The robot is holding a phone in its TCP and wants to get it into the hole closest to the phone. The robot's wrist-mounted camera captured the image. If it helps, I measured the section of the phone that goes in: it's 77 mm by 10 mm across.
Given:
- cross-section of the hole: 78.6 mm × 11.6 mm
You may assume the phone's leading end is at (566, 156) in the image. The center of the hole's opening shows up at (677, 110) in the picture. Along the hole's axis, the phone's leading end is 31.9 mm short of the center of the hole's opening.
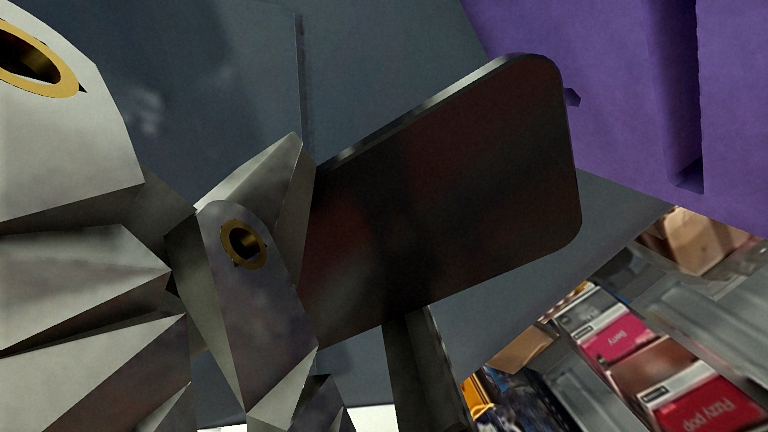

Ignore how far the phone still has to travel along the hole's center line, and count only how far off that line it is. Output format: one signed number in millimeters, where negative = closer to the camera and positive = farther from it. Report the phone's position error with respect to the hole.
-3
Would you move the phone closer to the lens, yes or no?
No
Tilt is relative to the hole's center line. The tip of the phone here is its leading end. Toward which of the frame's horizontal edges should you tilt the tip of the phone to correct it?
Toward the top edge
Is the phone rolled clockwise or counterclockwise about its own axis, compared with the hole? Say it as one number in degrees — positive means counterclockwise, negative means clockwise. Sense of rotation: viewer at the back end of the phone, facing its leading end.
1
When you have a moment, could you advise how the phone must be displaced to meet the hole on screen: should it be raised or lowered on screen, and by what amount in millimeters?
Lowered, 10 mm
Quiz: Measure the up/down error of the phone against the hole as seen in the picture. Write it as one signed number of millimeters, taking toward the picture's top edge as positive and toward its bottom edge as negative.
+10 mm
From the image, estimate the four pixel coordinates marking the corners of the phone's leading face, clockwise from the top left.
(541, 57), (563, 60), (585, 229), (569, 215)
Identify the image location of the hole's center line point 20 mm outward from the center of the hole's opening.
(620, 155)
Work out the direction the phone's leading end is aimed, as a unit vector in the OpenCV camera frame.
[0.87, -0.45, -0.21]
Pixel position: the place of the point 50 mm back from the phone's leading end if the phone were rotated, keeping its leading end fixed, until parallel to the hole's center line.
(449, 253)
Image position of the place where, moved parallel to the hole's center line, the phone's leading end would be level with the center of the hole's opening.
(653, 84)
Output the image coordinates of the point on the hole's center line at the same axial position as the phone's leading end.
(589, 180)
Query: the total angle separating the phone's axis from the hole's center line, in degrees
15°
